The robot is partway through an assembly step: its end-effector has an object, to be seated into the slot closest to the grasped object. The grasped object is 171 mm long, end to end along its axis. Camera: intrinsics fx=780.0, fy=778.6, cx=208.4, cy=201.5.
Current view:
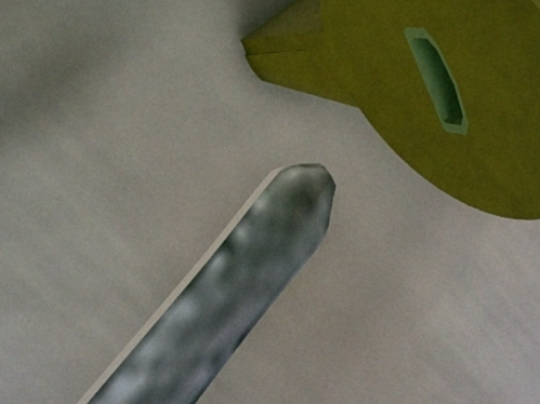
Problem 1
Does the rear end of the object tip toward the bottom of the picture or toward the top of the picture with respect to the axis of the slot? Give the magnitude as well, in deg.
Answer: down, 11°
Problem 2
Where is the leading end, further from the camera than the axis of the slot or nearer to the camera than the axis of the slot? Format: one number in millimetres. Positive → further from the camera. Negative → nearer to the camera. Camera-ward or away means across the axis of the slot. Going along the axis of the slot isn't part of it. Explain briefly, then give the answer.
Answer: Leading end at (325, 176), slot at (440, 82)
Gap along the axis ≈ 18.7 mm
Pushed straight in, it lands at (449, 77)
Its miss has a component of 10.6 px nearer to the camera
Scale that way ≈ 5.17 px/mm
Offset = 10.6 / 5.17 = 2.1 mm
Answer: -2.1
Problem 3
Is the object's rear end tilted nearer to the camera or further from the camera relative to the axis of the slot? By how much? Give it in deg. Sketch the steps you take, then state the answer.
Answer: If it were straight, the object would be seen about 68° from end-on
It's seen about 56° from end-on
Its rear end leans 68 - 56 = 12° nearer to the camera, so its leading end points further from the camera
Answer: nearer, 12°
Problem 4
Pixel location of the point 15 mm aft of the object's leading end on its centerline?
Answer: (243, 279)
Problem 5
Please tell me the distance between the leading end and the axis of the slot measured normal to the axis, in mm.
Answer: 2.0 mm
